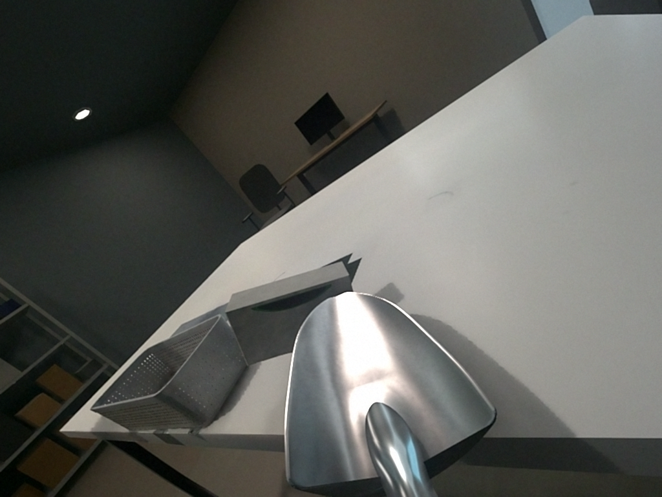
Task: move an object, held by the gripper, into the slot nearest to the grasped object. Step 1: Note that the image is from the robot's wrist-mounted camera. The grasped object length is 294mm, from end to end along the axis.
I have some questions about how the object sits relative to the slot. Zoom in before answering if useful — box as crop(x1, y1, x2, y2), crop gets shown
crop(160, 187, 470, 497)
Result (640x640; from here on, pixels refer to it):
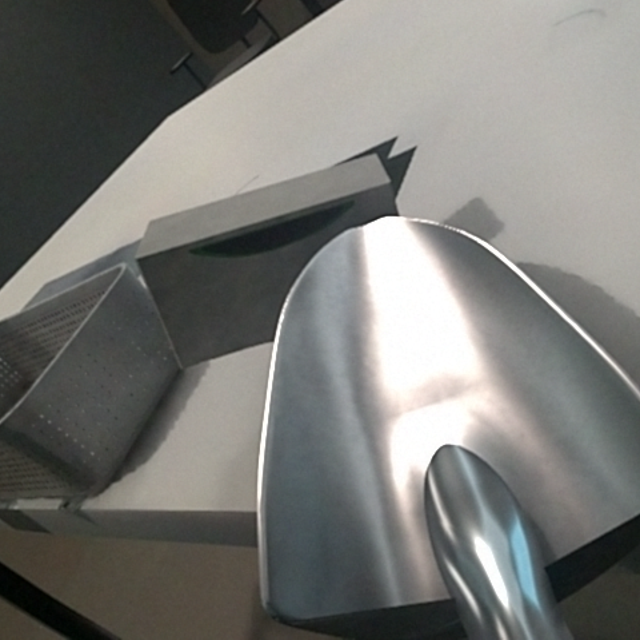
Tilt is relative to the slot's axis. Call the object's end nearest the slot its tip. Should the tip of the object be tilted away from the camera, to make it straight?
Yes
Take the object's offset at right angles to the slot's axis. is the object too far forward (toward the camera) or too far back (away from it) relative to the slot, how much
too far forward, 4.3 mm
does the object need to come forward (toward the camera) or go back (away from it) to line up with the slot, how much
back, 4.3 mm
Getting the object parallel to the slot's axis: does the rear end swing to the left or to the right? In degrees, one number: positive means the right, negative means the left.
-1
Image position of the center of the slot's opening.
[275, 236]
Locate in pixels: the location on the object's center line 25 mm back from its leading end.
[379, 259]
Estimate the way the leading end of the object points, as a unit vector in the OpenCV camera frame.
[-0.15, -0.30, 0.94]
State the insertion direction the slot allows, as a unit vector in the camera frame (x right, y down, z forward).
[-0.13, -0.28, 0.95]
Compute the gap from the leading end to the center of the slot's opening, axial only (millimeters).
13.6
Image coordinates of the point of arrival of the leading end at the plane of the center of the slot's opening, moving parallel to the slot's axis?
[360, 209]
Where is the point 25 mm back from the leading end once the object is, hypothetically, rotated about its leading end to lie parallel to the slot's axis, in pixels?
[378, 257]
